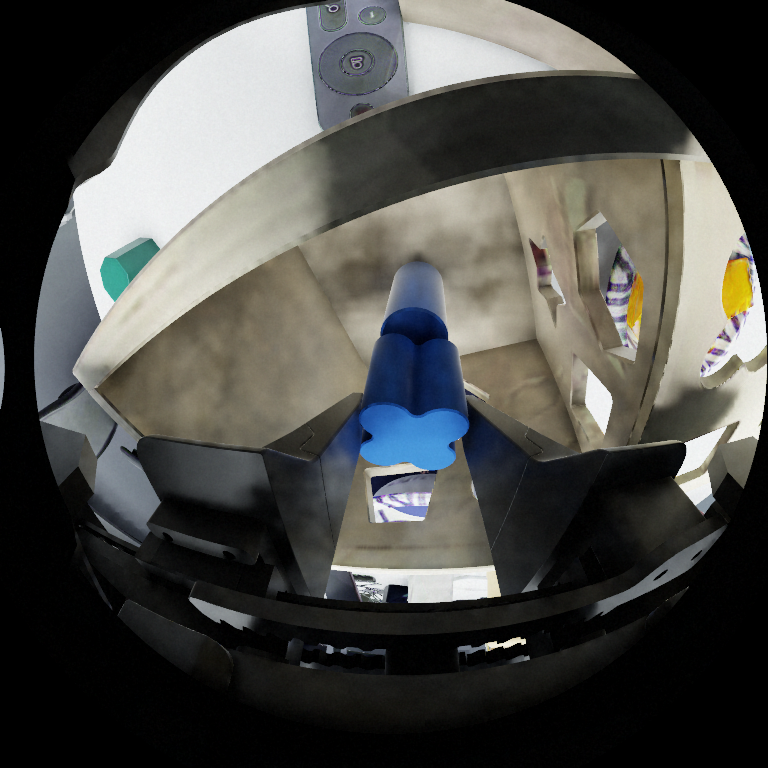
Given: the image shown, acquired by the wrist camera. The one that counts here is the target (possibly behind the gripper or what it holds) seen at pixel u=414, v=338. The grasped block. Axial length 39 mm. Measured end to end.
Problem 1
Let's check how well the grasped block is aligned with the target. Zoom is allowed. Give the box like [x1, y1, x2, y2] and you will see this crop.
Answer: [290, 240, 530, 480]
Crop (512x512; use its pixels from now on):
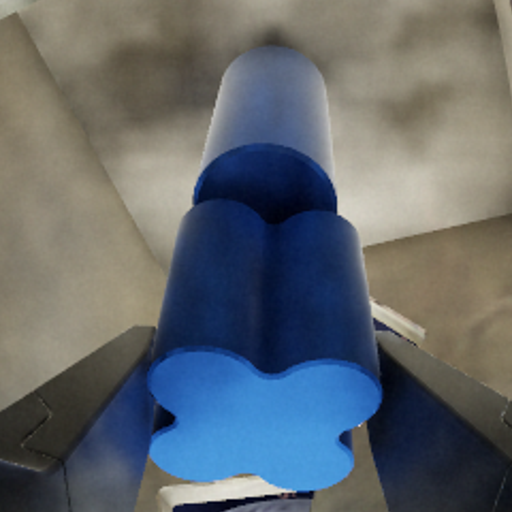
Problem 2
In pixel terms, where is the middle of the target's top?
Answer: (264, 210)
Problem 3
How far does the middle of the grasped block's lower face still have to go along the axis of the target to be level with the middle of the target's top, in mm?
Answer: 3 mm
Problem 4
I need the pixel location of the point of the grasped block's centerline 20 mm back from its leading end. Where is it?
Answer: (261, 346)
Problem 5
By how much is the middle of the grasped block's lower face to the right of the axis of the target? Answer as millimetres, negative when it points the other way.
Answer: 1
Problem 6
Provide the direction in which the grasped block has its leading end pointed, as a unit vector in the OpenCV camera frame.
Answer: [0.10, -0.68, 0.73]
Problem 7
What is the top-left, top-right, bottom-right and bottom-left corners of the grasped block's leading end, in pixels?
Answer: (179, 192), (369, 214), (332, 346), (173, 329)
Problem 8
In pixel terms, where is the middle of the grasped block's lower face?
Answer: (263, 276)
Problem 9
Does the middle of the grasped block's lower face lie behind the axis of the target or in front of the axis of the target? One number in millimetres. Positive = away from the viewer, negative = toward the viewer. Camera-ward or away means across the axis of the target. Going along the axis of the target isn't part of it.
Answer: 14
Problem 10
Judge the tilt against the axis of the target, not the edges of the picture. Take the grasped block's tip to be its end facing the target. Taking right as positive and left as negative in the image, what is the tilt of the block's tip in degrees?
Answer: -2°
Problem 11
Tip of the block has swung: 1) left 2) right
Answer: 1
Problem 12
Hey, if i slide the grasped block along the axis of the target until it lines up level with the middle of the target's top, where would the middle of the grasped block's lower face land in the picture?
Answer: (264, 265)
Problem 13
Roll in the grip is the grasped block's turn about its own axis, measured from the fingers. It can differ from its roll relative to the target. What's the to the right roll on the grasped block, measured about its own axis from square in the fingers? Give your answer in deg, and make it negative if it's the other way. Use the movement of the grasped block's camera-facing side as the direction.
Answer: 3
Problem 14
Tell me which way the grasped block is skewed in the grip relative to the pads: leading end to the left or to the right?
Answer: Right
